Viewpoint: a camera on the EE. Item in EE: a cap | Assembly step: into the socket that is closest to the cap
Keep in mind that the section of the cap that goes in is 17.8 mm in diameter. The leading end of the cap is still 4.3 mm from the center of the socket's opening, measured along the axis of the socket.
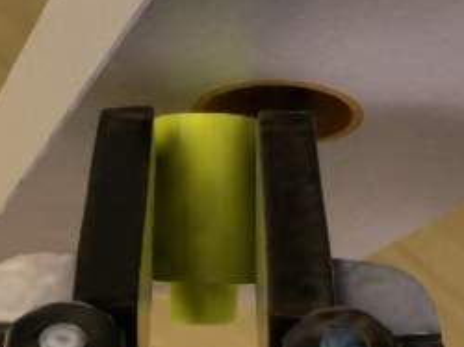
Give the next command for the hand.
Tilt the cap's tail end 14.3 degrees toward the camera, pivoting on its leading end. Shift the cap 9.9 mm right and 7.5 mm away from the camera. Then guide it straight in.
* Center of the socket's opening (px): [277, 115]
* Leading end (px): [207, 120]
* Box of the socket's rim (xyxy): [202, 85, 352, 143]
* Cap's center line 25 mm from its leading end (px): [204, 303]
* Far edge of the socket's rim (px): [274, 143]
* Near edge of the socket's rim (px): [280, 84]
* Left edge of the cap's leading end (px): [154, 120]
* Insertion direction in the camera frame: [0.05, -0.91, 0.41]
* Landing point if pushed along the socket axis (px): [208, 92]
